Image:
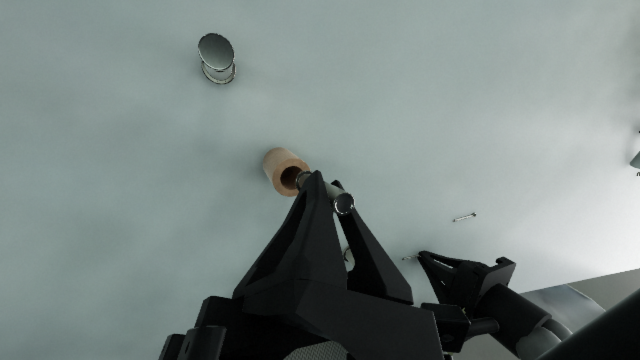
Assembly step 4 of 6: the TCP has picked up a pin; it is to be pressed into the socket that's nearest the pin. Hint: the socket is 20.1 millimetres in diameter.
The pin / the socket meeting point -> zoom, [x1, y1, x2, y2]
[240, 130, 350, 240]
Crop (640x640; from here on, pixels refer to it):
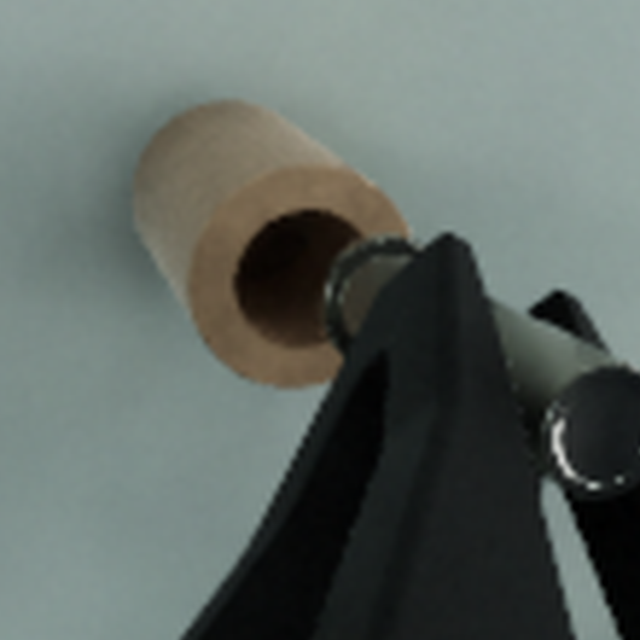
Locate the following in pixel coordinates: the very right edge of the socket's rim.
(375, 271)
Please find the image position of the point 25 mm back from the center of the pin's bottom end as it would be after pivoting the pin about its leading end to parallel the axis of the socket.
(451, 366)
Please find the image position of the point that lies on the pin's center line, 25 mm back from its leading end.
(451, 340)
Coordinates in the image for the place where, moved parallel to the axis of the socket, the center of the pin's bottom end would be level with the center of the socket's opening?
(353, 272)
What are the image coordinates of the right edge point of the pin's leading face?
(445, 291)
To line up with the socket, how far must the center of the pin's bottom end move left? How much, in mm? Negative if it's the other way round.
6.8
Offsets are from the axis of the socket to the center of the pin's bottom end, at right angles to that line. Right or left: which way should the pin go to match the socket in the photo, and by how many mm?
Left, 6.8 mm
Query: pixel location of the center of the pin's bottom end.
(382, 300)
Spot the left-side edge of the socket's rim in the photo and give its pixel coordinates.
(234, 288)
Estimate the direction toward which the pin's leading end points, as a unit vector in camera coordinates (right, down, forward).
[-0.38, -0.18, 0.91]
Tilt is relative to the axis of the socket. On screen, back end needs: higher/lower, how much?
Lower, 7°
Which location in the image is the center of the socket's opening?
(306, 279)
